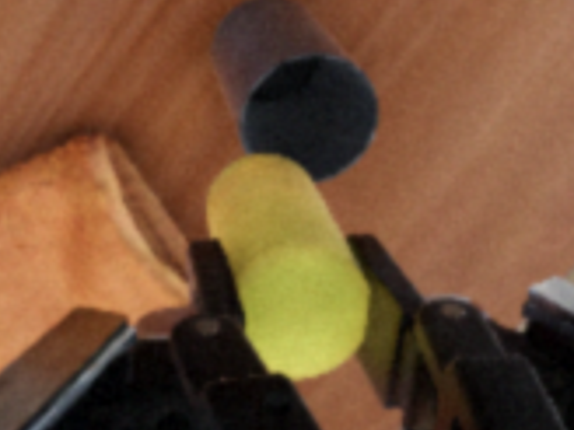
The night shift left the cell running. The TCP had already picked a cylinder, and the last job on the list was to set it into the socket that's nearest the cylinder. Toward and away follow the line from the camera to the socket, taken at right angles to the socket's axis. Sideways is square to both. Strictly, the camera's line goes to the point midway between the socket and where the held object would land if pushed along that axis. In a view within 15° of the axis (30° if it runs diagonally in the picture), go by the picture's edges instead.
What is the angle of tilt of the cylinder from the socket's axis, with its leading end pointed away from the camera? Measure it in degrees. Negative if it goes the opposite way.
+11
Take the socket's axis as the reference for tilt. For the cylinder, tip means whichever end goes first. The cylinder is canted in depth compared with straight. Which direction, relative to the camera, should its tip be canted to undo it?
Toward the camera
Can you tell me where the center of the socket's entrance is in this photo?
(310, 121)
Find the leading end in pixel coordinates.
(262, 206)
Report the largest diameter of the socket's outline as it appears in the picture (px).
136
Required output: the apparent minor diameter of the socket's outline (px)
120
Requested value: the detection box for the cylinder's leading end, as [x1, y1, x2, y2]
[206, 153, 317, 257]
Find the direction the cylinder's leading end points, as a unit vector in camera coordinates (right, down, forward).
[0.05, -0.37, 0.93]
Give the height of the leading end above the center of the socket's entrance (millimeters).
34.4
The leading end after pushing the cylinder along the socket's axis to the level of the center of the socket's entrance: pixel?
(239, 147)
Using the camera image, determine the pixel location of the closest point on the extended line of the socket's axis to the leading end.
(343, 177)
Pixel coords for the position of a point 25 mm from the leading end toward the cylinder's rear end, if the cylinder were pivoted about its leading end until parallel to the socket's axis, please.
(282, 261)
